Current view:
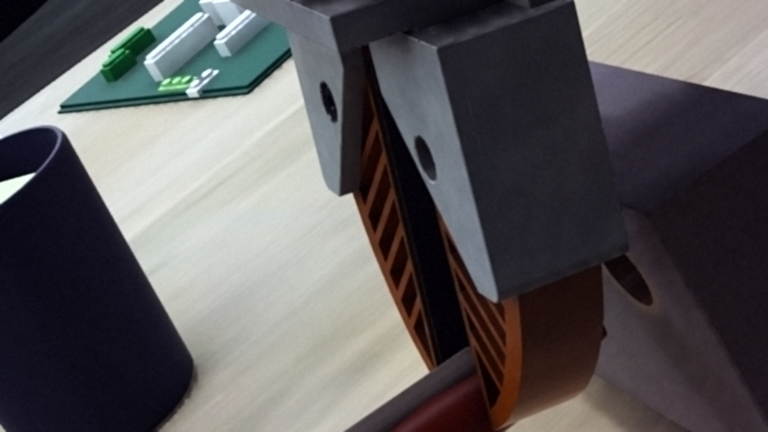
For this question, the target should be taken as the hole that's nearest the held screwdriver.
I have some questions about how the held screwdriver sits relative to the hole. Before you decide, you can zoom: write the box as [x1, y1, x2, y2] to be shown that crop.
[390, 62, 760, 432]
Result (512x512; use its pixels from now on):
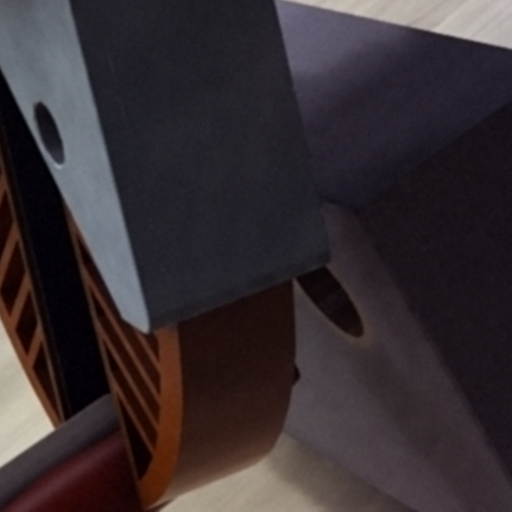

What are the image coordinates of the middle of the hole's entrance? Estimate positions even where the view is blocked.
(321,286)

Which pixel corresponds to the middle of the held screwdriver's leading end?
(285,350)

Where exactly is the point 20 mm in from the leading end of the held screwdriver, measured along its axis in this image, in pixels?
(183,420)

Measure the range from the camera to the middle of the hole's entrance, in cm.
47.5 cm

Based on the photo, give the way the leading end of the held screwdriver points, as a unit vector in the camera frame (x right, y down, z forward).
[0.82, -0.55, 0.14]

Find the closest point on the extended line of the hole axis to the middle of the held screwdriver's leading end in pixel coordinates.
(261,328)

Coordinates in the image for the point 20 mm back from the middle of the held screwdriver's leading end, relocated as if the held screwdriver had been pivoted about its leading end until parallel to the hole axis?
(184,422)

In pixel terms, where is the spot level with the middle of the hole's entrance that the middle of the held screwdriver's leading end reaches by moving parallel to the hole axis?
(345,308)

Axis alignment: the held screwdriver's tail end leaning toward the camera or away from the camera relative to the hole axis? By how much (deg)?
0.8° away

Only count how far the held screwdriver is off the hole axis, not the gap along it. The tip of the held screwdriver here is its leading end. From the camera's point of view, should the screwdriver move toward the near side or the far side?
Toward the far side.

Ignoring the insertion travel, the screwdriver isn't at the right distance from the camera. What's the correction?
Move it farther from the camera.

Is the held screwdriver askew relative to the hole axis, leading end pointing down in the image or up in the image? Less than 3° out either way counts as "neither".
neither
